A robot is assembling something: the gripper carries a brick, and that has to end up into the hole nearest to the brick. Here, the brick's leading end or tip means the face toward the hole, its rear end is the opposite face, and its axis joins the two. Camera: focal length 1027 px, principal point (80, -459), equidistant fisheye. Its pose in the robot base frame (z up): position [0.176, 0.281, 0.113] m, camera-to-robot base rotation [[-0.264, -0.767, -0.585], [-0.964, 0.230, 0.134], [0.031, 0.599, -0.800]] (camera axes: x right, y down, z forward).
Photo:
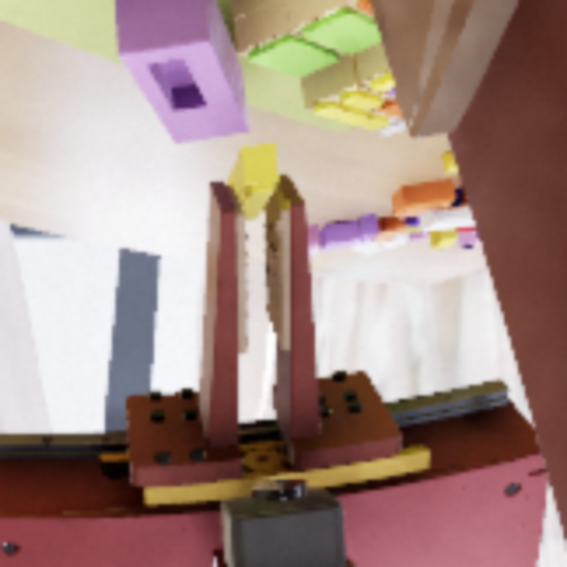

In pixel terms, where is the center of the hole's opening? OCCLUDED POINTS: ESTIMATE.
(178, 86)
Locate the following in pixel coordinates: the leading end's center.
(249, 164)
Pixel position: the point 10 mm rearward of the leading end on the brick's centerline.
(253, 201)
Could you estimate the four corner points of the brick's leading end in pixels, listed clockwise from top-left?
(241, 146), (274, 143), (256, 180), (226, 183)
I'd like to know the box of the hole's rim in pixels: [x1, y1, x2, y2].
[145, 58, 207, 111]
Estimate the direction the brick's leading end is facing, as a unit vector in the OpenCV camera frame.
[-0.03, -0.62, 0.79]
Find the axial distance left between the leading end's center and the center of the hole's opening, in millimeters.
18 mm
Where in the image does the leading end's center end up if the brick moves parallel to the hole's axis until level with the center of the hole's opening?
(241, 100)
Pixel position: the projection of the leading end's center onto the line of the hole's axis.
(184, 154)
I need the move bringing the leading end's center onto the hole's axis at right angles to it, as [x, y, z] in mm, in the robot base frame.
[16.7, 13.1, 0.0]
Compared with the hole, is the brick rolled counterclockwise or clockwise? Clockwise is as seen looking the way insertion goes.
clockwise
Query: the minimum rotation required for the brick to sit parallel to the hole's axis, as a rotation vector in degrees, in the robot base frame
[0, 1, 0]
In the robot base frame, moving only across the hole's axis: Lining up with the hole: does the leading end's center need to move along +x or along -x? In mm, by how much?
+x, 17 mm
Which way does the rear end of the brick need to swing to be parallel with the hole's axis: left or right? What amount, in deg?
right, 0.3°
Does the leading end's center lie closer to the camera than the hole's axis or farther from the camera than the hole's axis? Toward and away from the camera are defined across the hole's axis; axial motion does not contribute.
farther
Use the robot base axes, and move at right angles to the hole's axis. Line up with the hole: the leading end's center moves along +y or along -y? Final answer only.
+y
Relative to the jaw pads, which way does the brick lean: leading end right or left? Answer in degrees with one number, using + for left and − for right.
0.1
